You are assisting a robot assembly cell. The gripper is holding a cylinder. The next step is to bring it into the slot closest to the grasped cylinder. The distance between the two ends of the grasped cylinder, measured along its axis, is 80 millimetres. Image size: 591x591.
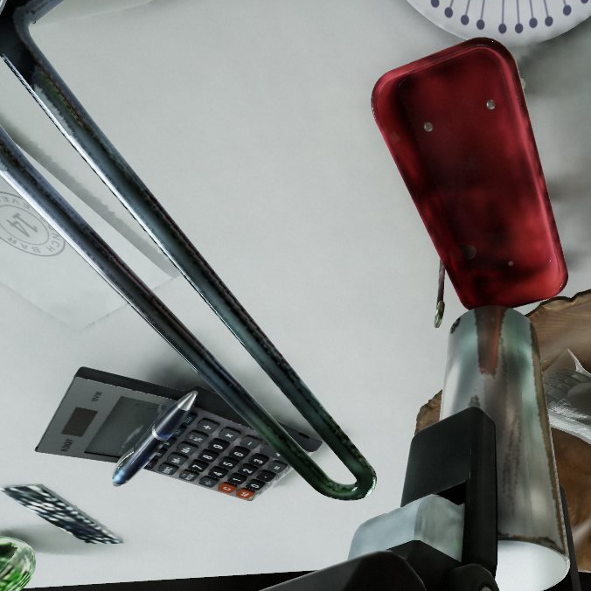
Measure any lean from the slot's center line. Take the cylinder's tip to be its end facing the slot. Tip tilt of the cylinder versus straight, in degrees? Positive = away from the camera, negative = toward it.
+2°
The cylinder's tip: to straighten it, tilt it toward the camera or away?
Toward, by 2°.
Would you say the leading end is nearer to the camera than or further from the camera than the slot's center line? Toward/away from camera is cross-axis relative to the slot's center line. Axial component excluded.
Further
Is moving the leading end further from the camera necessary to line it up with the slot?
No
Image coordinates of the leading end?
(492, 341)
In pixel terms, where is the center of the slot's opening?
(483, 206)
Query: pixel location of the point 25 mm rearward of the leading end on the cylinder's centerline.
(493, 391)
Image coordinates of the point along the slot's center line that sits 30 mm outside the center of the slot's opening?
(482, 246)
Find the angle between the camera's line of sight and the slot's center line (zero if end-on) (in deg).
24
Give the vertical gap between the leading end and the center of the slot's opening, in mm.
38.1
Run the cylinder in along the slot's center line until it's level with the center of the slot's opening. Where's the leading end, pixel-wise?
(492, 282)
